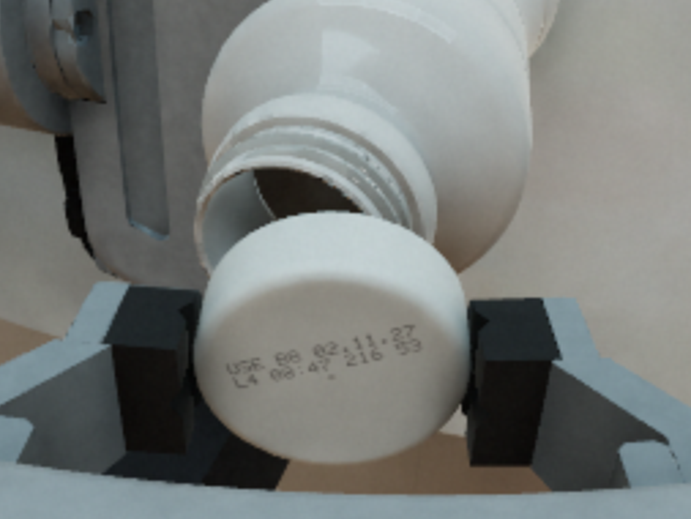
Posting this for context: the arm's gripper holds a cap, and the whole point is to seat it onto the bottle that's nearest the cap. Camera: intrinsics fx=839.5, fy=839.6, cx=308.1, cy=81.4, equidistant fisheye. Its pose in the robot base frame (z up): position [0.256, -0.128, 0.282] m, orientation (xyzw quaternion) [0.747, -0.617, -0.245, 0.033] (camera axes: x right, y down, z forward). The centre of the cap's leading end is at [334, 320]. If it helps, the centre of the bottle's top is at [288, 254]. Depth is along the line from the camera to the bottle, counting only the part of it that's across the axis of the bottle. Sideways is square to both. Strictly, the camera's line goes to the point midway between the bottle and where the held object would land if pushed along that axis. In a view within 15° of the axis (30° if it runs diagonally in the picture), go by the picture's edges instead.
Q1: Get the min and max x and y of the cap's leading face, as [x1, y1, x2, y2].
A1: [204, 210, 465, 411]
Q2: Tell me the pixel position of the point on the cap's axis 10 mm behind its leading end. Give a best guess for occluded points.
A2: [331, 366]
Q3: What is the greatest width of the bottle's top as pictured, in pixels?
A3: 212 px
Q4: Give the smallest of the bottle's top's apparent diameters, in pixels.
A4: 165 px
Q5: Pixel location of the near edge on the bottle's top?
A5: [330, 175]
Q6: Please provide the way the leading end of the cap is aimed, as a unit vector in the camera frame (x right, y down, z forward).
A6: [0.06, -0.39, 0.92]
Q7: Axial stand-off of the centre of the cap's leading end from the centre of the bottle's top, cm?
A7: 0.84 cm
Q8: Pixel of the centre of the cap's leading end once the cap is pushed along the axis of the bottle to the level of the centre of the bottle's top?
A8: [351, 289]
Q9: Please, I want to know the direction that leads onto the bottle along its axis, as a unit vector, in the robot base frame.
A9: [0.00, 0.00, -1.00]
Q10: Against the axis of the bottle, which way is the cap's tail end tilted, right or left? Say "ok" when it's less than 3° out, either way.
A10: Right
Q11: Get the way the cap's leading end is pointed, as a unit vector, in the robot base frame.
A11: [-0.01, 0.26, -0.96]
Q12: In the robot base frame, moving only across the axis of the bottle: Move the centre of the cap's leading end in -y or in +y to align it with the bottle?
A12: +y
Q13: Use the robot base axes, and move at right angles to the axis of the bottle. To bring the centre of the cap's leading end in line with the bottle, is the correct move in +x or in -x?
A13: +x
